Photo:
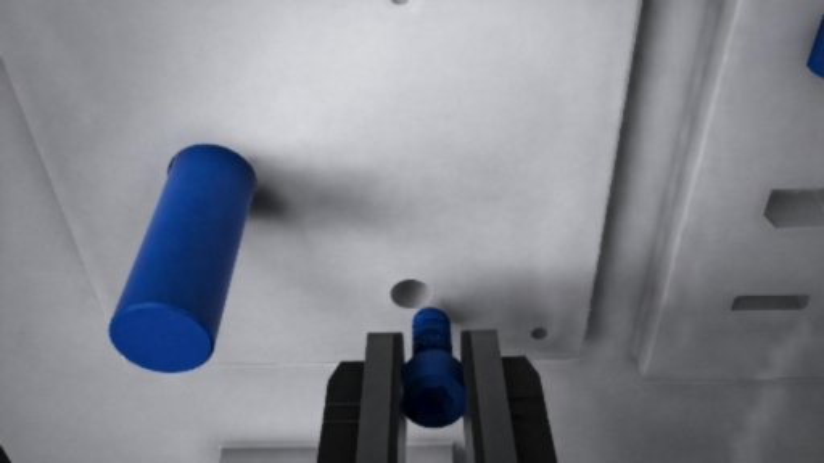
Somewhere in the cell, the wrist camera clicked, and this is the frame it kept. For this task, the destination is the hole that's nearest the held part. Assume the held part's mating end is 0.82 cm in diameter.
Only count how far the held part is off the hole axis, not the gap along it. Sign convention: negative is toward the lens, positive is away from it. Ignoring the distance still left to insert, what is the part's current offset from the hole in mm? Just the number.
4

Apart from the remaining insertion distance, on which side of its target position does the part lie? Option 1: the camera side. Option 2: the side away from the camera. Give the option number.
2

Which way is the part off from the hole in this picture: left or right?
right

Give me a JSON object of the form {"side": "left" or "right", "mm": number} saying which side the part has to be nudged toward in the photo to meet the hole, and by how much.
{"side": "left", "mm": 4}

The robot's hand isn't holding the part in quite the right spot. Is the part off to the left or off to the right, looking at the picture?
It's off to the right.

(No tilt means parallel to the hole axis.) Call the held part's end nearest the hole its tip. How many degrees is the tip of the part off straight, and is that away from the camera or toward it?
15.4°, away from the camera

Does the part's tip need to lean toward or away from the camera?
It needs to lean toward the camera.

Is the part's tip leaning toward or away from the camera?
It's leaning away from the camera.
